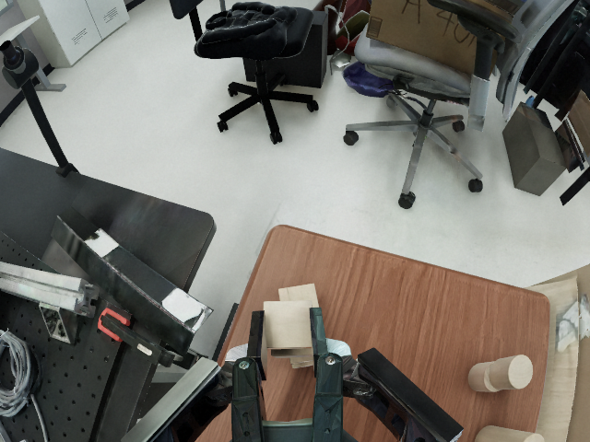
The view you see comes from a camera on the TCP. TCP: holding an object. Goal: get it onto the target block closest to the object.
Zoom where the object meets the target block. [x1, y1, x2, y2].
[220, 280, 340, 400]
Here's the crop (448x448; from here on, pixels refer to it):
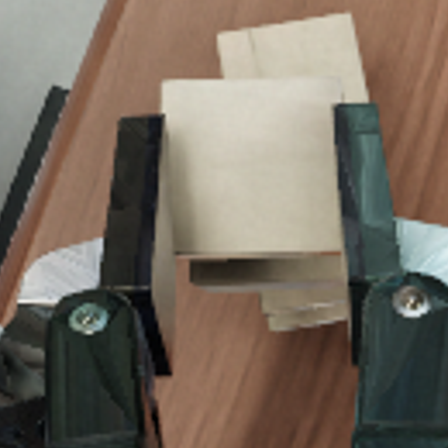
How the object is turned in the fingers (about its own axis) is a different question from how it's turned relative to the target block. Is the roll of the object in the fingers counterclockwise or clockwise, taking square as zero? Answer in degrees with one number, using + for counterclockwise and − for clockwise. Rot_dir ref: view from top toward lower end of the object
-2
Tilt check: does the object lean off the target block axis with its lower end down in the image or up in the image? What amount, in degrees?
up, 1 degree
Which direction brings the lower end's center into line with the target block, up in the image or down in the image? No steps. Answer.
down
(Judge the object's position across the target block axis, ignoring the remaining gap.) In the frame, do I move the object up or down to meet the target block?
down
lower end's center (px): (257, 175)
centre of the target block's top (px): (270, 198)
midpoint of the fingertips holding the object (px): (252, 151)
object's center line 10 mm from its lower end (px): (254, 167)
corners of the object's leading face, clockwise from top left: (171, 96), (340, 90), (348, 255), (172, 260)
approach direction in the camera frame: [0.03, 0.48, 0.88]
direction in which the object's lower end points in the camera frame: [0.03, 0.47, 0.88]
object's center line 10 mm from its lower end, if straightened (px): (254, 166)
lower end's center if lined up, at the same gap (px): (268, 194)
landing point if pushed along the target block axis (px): (259, 180)
